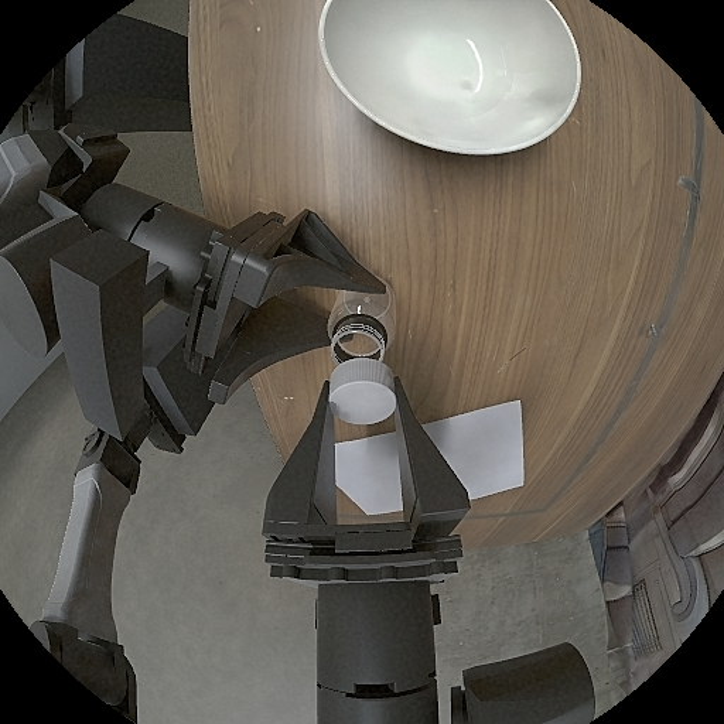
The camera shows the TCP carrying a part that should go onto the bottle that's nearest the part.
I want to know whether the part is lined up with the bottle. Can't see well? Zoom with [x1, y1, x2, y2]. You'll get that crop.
[340, 310, 490, 460]
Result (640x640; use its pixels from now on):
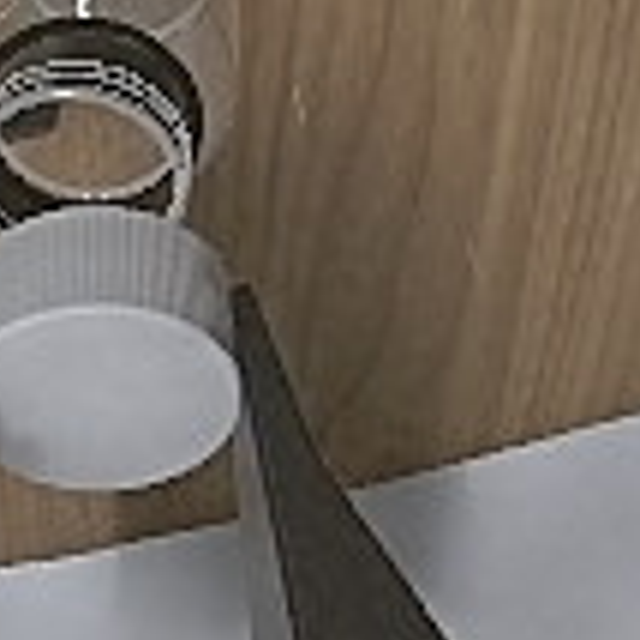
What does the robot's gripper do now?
Swing the part's back end 6.7° left and 4.6° towards the camera, pivoting on its leading end. Shift the part 5.1 mm left and 5.6 mm towards the camera. Then slide it straight on.
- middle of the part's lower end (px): (91, 301)
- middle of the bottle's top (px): (73, 187)
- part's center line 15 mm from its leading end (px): (91, 387)
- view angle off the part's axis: 46.2°
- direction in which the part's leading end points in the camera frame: [-0.01, -0.68, 0.74]
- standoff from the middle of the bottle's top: 17.3 mm
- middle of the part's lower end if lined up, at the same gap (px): (59, 263)
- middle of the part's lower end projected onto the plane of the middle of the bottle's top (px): (103, 224)
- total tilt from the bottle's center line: 8.1°
